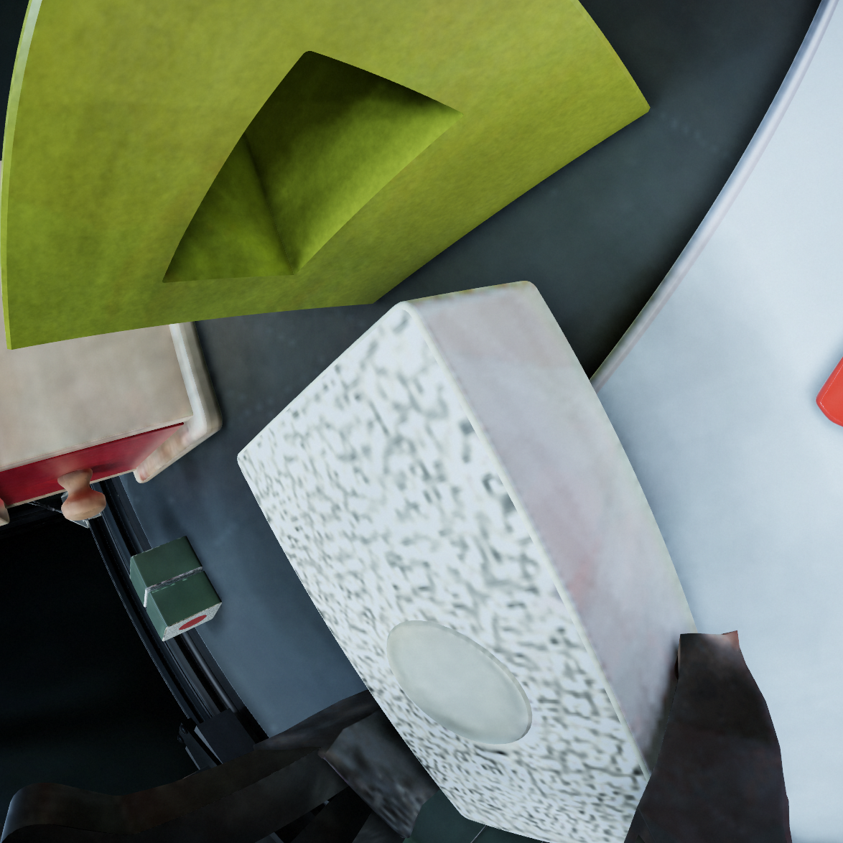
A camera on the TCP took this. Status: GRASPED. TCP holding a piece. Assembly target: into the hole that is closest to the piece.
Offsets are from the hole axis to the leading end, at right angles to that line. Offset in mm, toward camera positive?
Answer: -3.6 mm

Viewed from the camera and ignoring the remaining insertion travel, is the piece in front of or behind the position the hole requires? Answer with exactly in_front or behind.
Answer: behind

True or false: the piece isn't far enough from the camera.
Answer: False

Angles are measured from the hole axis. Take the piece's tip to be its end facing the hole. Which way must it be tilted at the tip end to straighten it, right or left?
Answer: right

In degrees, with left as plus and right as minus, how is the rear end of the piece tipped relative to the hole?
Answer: -7°

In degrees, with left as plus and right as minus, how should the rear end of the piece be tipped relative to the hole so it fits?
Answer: +7°
